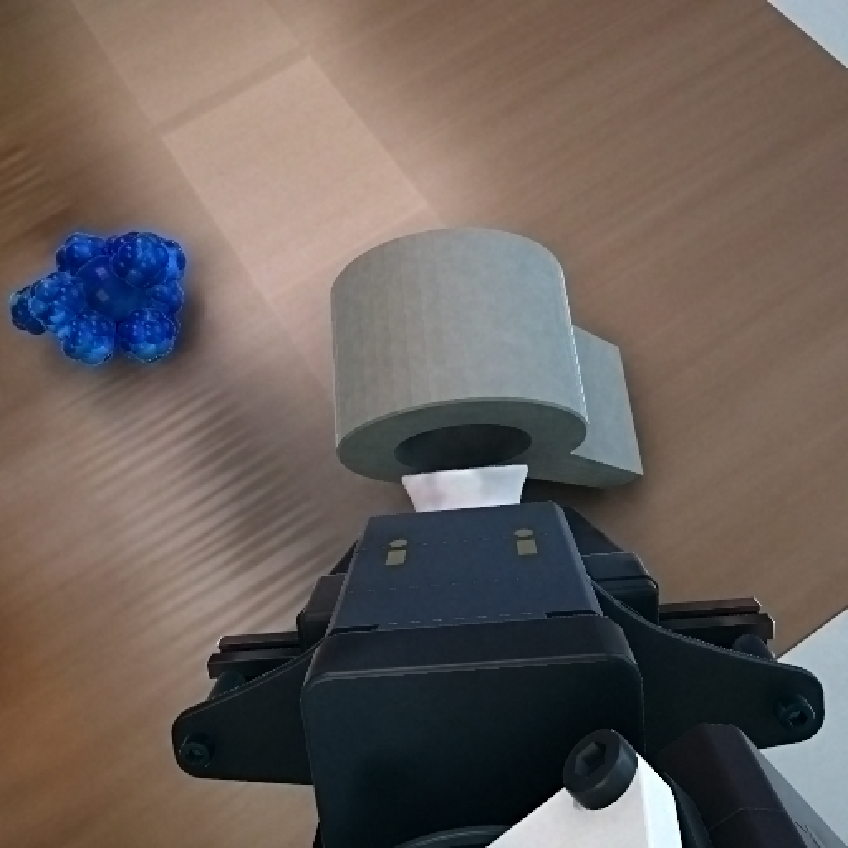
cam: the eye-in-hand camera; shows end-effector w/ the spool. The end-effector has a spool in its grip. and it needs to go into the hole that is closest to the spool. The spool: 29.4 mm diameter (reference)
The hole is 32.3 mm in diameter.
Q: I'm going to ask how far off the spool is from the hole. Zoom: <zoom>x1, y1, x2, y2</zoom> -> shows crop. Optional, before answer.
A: <zoom>320, 330, 580, 590</zoom>
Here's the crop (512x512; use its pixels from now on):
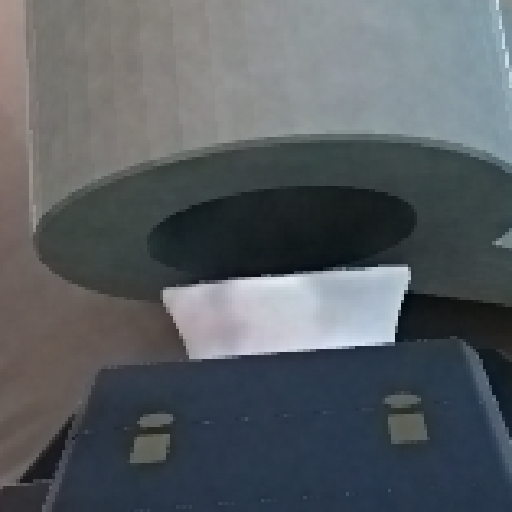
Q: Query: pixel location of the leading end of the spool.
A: [284, 278]
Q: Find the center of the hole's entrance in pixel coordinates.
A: [281, 235]
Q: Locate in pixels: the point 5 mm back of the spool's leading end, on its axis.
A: [288, 320]
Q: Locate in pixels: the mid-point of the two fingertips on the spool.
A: [303, 471]
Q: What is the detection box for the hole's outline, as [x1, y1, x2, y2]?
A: [145, 185, 418, 276]
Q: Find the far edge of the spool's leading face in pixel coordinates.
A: [285, 281]
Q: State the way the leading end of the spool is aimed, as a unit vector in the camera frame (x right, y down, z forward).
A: [-0.09, -0.99, 0.09]
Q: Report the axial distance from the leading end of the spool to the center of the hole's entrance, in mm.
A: 4.5 mm
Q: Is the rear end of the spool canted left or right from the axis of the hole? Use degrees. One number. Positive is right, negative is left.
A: -0.6
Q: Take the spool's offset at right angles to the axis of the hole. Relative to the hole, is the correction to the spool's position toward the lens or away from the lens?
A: Toward the lens
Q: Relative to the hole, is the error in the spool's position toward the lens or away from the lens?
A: Away from the lens
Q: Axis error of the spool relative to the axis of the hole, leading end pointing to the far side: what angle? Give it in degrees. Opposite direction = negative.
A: -15.3
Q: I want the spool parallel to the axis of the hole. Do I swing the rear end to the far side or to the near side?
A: Near side
